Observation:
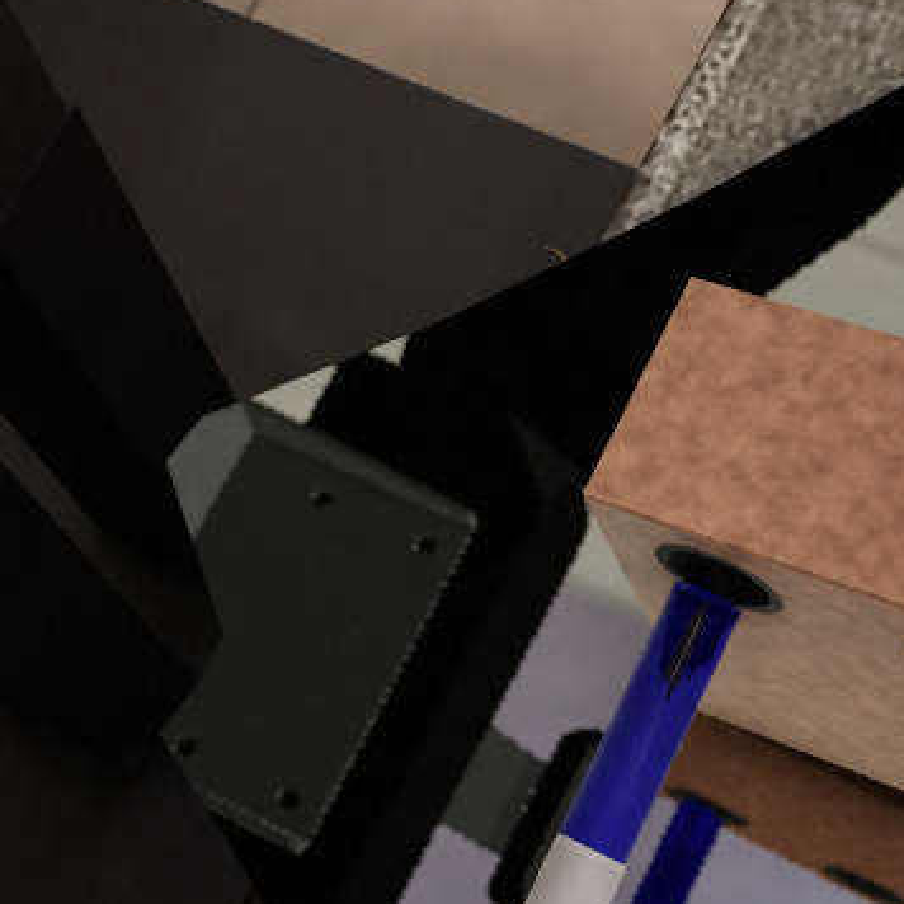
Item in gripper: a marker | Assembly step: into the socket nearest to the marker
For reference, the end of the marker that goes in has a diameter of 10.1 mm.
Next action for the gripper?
Swing the marker's tail end 8° toward the camera, pivoting on its leading end. Shift the marker 2.3 mm toward the camera. Then slide it straight in.

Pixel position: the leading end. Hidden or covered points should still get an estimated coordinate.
(708, 596)

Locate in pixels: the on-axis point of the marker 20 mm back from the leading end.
(648, 727)

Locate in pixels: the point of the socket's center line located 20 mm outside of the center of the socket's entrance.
(658, 707)

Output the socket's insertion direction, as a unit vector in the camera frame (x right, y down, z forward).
[0.44, -0.86, 0.27]

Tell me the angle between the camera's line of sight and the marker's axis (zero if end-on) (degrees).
82

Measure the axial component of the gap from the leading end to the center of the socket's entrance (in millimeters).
2.2

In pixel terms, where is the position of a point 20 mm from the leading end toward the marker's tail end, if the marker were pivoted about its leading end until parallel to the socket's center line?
(648, 724)

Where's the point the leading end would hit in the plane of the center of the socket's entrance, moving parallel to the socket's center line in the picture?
(714, 583)

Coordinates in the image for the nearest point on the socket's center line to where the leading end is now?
(712, 593)

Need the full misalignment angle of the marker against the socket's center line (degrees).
8
